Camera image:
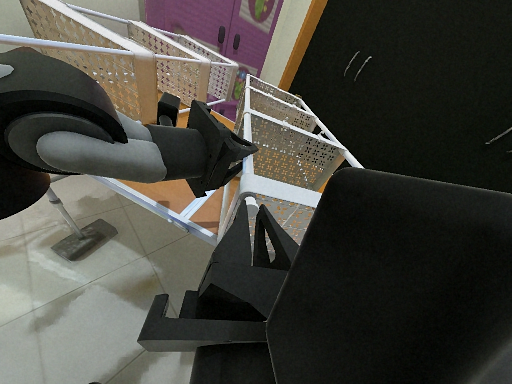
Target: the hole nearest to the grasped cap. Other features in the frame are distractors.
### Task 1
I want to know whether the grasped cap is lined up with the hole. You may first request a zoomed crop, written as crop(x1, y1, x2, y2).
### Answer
crop(200, 150, 300, 250)
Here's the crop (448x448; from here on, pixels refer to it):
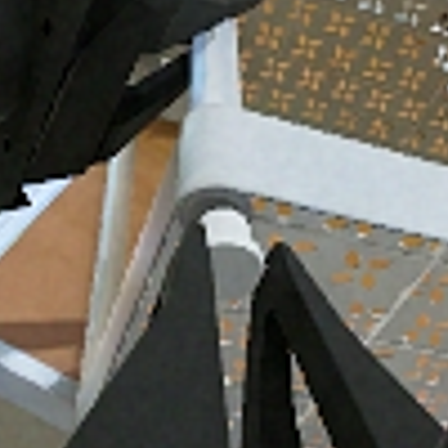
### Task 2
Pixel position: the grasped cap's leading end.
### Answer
(222, 227)
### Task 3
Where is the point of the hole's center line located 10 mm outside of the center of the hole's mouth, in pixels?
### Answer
(215, 247)
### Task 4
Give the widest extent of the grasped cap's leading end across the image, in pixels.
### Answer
53 px
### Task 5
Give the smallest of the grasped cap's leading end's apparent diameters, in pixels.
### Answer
40 px
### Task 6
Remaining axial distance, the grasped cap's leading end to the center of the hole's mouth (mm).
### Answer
3.3 mm
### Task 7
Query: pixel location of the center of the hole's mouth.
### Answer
(215, 216)
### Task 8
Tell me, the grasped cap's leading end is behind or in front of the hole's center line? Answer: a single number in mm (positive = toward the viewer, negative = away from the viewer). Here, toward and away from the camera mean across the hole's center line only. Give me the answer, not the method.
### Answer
-0.6
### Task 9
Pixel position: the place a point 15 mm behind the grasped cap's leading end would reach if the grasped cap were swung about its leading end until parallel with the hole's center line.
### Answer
(222, 276)
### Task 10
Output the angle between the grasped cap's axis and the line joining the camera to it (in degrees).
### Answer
40°
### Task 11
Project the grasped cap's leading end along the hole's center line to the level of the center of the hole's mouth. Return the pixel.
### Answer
(222, 218)
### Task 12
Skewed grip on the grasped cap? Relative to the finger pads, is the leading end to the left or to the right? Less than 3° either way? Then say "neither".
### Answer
neither
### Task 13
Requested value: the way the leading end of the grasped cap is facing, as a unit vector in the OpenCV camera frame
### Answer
[-0.05, -0.60, 0.80]
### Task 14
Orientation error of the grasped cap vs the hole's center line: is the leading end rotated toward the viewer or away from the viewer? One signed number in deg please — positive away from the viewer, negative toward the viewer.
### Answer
7
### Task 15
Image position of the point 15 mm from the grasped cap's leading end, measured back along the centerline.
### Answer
(223, 271)
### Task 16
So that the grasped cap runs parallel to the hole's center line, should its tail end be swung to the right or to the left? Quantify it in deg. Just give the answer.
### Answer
Left, 1°
